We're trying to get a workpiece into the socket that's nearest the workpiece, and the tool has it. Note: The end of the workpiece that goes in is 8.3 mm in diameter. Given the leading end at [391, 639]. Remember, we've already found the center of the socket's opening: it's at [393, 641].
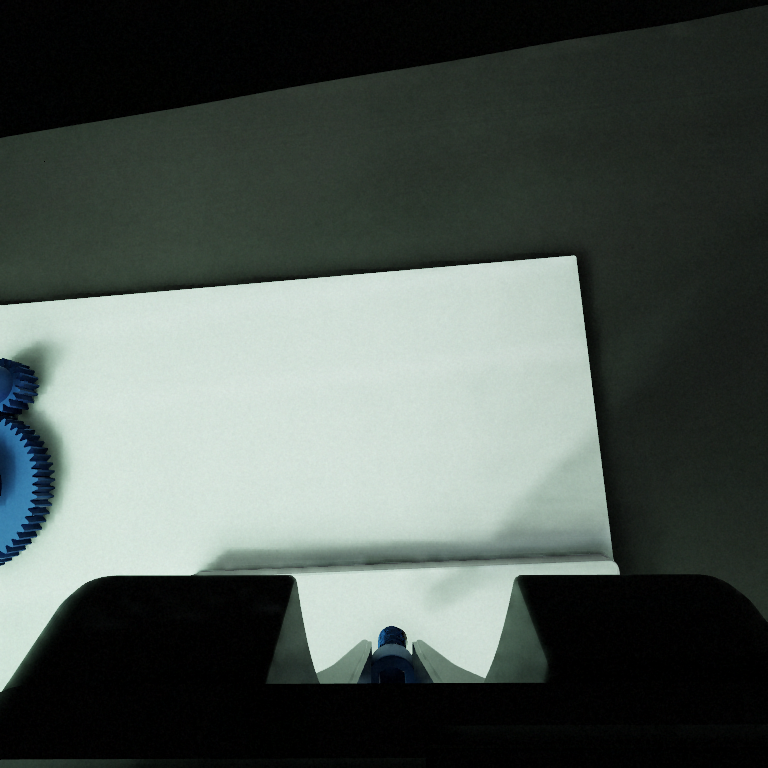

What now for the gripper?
Swing the workpiece's rear end 4 degrees left and 5 degrees toward the top of the picture, pivoting on its leading end. Move the workpiece 0.5 mm left and 4.7 mm toward the bottom of the picture. Then push it straight in.
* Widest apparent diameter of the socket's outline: 29 px
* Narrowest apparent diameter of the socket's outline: 27 px
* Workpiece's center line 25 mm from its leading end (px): [391, 674]
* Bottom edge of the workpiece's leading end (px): [391, 653]
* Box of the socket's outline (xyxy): [380, 626, 407, 655]
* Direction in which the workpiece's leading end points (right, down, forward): [0.02, 0.09, 1.00]
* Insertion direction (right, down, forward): [0.10, 0.18, 0.98]
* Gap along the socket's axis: 15.6 mm
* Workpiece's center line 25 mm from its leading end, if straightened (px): [383, 665]
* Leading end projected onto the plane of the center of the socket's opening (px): [395, 626]
